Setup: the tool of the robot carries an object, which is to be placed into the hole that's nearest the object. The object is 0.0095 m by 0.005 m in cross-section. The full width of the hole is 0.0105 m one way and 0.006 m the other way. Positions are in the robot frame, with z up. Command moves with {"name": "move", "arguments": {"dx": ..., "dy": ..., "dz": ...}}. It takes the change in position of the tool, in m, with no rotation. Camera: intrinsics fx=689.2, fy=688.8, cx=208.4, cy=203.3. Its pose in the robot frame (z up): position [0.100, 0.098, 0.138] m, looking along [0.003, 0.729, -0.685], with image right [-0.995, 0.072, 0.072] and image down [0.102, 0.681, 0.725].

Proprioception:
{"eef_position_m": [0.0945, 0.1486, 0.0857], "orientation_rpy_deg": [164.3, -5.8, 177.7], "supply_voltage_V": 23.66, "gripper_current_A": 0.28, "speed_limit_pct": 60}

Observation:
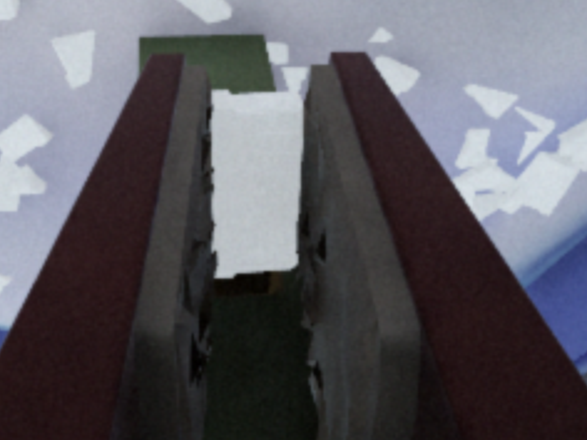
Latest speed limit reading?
60%
